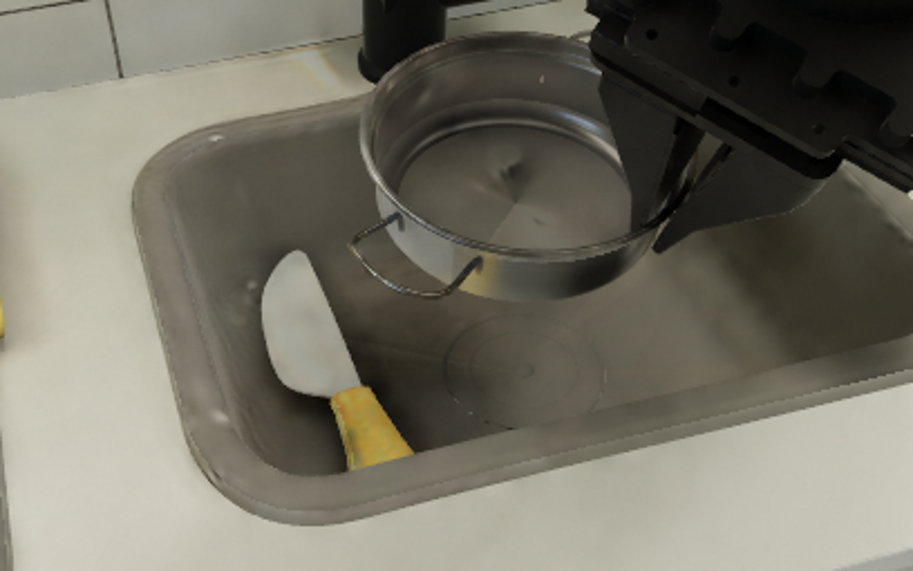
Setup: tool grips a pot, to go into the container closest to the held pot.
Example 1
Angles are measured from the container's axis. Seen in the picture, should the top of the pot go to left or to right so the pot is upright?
left

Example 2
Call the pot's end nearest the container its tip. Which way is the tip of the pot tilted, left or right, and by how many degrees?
Left, 3 degrees

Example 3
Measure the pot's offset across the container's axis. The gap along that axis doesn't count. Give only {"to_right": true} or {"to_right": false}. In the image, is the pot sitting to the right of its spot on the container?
{"to_right": false}

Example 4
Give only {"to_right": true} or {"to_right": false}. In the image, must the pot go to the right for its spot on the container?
{"to_right": true}

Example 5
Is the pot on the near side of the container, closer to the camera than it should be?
Yes

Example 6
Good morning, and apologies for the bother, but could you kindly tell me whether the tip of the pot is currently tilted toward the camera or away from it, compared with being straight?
Away

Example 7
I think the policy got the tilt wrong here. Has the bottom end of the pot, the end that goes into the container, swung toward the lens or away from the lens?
away

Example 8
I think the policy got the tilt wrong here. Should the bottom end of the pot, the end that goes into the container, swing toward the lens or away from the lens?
toward
